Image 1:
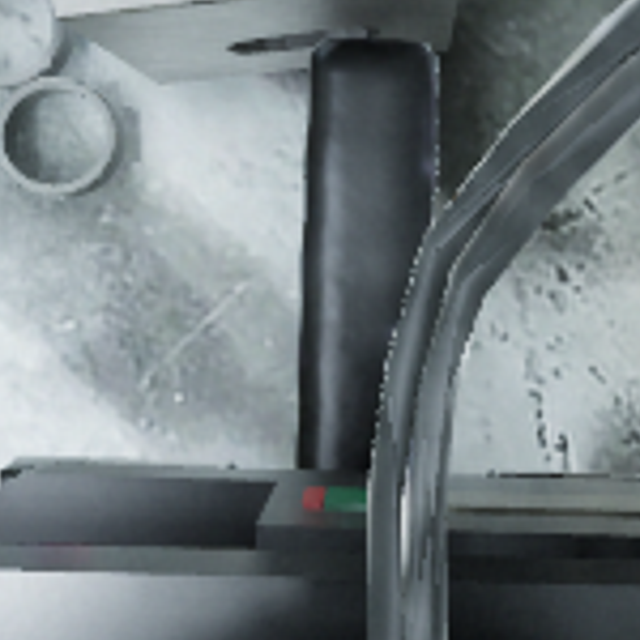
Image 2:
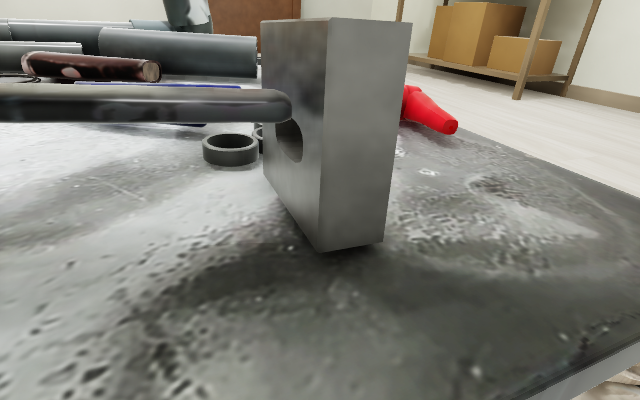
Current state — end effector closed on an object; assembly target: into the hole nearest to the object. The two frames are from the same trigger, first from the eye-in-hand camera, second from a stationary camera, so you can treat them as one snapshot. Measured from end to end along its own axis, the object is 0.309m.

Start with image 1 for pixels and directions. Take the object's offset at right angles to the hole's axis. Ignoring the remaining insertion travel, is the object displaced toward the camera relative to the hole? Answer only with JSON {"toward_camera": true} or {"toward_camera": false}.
{"toward_camera": true}

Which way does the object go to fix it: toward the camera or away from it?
Away from the camera, 11 mm.

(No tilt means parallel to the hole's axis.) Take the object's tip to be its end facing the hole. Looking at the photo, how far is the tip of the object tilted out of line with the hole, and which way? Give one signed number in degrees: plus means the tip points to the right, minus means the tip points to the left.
8.9°

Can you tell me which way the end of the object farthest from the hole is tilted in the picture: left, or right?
Left

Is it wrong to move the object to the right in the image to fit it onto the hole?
Yes
